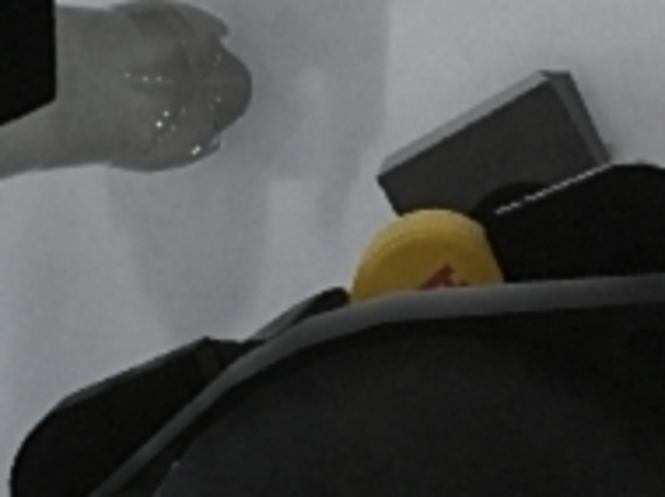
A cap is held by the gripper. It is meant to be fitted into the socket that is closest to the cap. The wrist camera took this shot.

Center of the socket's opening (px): [525, 247]
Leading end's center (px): [433, 286]
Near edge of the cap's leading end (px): [422, 210]
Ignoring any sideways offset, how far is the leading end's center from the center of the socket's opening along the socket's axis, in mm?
Unclear at this size: probably 24 to 46 mm. A closer look would help.
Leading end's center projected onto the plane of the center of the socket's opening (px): [436, 239]
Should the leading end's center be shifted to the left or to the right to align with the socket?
Right
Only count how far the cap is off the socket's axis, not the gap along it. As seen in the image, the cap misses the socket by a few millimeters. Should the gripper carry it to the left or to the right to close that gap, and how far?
To the right, 21 mm
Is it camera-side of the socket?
Yes.
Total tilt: 2°
